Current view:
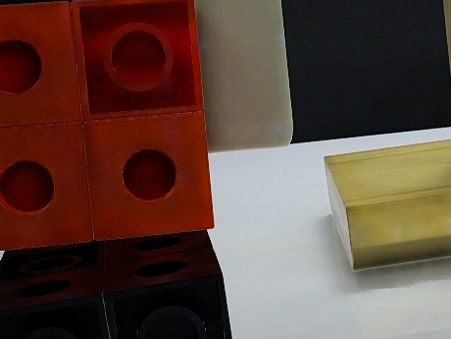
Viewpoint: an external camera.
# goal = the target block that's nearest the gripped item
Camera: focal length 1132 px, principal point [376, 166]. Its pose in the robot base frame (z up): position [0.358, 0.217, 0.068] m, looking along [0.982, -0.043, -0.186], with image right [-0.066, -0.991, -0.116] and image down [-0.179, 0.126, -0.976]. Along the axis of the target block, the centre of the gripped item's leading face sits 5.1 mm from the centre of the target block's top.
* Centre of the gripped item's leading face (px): [101, 221]
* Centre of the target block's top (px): [104, 252]
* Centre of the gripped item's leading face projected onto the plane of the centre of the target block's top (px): [106, 247]
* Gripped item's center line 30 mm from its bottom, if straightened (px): [74, 59]

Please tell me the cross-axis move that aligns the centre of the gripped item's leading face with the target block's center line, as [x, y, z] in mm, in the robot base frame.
[-3.2, -0.2, 0.0]

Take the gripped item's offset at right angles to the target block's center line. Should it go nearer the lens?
Yes

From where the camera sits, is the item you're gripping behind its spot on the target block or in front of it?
Behind

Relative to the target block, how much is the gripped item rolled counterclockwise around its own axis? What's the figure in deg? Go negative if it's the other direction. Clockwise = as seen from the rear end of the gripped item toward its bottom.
-1

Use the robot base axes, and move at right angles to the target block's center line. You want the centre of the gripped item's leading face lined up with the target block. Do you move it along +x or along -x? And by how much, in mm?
-x, 3.2 mm

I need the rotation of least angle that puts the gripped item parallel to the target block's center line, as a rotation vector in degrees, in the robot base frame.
[-2, -6, 0]

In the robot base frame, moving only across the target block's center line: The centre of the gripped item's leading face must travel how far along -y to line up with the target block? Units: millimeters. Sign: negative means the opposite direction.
0.2

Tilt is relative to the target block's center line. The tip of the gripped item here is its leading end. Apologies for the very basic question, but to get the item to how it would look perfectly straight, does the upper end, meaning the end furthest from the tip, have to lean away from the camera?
No

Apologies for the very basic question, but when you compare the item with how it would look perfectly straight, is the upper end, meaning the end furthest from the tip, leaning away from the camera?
Yes

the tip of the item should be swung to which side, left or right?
right

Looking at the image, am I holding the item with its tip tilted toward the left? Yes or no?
Yes

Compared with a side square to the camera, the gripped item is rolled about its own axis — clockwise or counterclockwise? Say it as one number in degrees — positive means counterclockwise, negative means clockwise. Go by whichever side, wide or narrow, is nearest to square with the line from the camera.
-3
